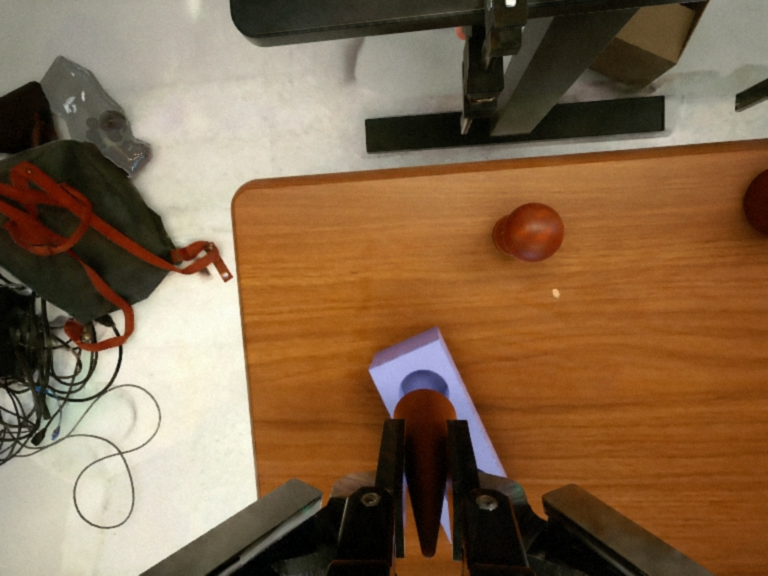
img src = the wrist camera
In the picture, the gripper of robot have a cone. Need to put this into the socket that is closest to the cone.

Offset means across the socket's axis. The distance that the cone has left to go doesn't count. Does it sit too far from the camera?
No.
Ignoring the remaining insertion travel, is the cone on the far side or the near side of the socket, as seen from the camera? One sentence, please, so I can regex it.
It is on the near side.
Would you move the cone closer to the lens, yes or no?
No
